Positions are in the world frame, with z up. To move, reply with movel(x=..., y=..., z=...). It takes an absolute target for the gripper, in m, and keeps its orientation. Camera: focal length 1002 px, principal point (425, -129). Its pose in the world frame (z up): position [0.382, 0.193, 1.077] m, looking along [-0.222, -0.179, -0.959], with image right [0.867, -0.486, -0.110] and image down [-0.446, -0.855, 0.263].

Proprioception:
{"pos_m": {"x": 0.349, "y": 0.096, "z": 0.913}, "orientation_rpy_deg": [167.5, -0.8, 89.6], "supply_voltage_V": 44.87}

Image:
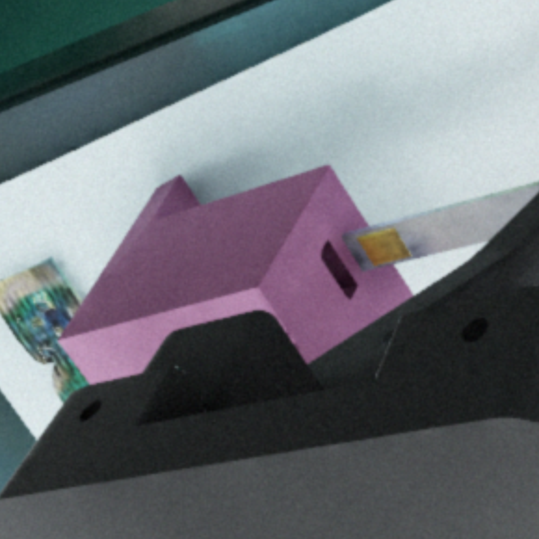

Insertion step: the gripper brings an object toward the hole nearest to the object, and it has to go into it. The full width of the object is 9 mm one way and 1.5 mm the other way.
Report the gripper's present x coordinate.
0.349 m
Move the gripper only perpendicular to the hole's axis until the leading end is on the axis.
movel(x=0.348, y=0.097, z=0.919)
